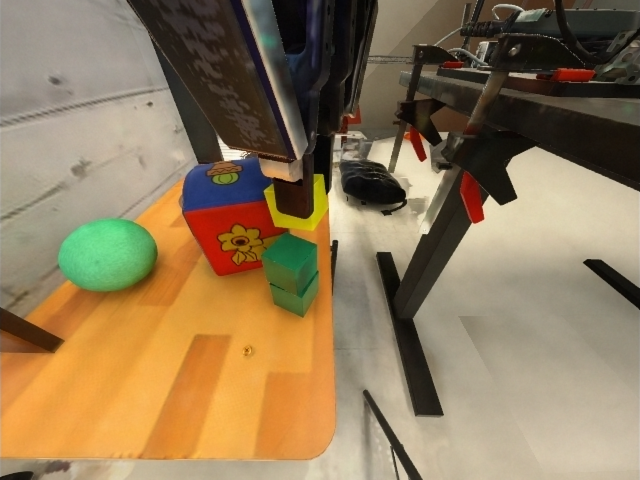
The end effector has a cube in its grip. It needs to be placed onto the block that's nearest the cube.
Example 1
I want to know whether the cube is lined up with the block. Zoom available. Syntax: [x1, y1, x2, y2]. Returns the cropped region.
[230, 170, 380, 320]
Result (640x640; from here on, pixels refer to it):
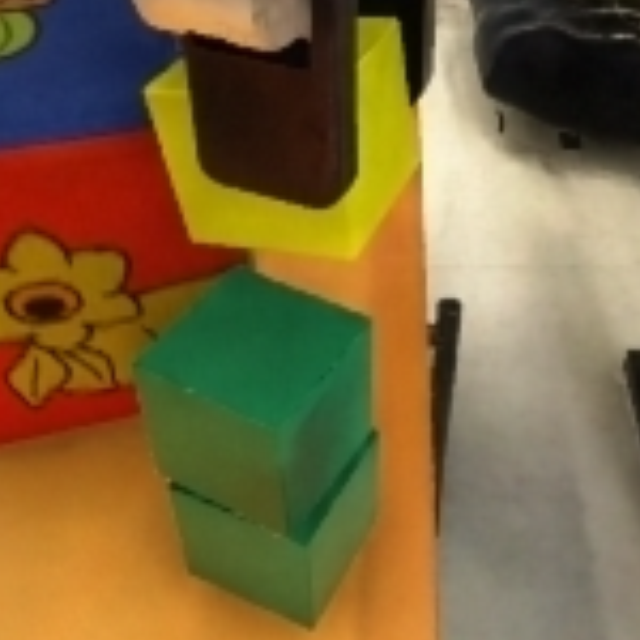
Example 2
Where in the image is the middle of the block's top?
[254, 338]
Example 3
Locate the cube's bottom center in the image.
[308, 203]
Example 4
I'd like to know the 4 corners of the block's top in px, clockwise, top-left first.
[126, 361], [236, 261], [375, 316], [277, 432]
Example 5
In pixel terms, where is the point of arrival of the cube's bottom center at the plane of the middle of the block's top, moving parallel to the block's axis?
[312, 282]
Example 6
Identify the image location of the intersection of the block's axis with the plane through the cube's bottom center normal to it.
[245, 258]
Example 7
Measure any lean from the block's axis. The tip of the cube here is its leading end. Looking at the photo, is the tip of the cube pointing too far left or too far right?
It's pointing too far right.
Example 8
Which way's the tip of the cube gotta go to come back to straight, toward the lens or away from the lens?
Away
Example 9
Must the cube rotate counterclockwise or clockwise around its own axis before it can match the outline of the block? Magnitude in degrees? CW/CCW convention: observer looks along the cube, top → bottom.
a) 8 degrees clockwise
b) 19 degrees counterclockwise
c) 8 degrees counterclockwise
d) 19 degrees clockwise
a
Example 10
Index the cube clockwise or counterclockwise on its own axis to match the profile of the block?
Clockwise
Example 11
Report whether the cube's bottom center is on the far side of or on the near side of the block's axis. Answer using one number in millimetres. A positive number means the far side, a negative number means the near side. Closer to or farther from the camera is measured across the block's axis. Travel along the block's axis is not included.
+13.1
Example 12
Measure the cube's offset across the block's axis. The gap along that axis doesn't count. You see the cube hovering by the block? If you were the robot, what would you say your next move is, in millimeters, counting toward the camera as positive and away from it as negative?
+13.1 mm
